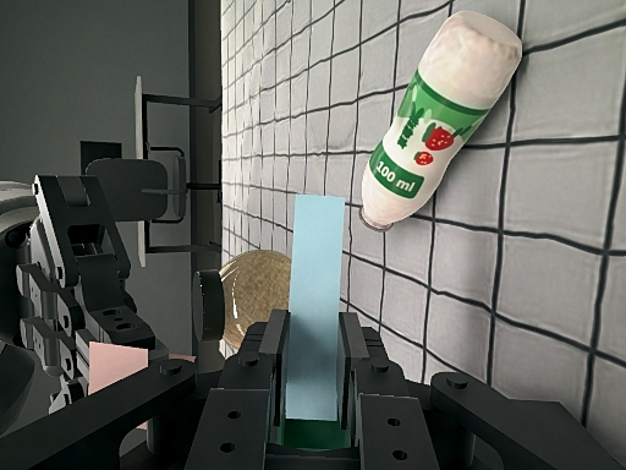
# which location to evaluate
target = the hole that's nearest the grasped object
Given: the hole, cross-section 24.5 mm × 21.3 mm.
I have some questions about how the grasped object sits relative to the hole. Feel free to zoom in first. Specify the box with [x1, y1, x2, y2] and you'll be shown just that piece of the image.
[90, 140, 420, 470]
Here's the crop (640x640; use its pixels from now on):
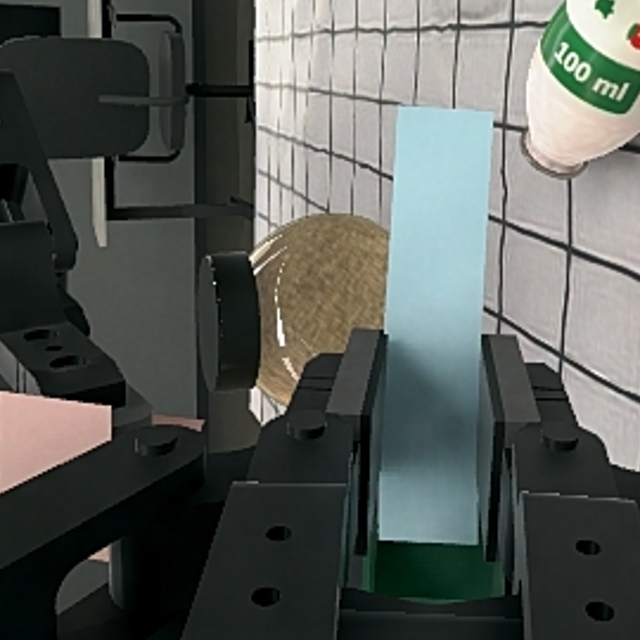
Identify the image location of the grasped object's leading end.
(425,524)
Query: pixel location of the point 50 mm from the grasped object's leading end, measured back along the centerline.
(440,249)
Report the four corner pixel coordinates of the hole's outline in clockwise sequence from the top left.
(373,520), (503,527), (514,602), (364,595)
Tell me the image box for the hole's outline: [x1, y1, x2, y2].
[364, 520, 514, 602]
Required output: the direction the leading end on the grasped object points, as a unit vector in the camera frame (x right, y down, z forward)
[-0.05, 1.00, 0.00]
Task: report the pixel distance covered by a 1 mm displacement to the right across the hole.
5.7
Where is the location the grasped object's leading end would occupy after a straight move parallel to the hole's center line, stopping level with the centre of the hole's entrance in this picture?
(424,539)
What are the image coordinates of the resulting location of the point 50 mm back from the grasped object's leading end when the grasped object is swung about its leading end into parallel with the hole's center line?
(442,259)
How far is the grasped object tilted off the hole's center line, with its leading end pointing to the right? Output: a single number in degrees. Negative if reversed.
1
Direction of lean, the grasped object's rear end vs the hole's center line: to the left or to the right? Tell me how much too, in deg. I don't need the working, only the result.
left, 1°
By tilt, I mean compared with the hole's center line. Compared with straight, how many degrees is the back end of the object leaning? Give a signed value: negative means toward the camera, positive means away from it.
+11°
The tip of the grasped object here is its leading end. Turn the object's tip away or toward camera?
away
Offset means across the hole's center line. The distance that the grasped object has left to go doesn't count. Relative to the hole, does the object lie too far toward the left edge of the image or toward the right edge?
It lies too far toward the left edge.
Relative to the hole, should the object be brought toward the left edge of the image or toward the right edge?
It should be brought toward the right edge.
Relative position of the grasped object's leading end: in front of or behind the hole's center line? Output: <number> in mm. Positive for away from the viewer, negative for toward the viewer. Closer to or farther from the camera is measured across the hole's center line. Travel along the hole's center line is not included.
5.2
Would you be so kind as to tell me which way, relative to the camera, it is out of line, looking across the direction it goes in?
Away from the camera
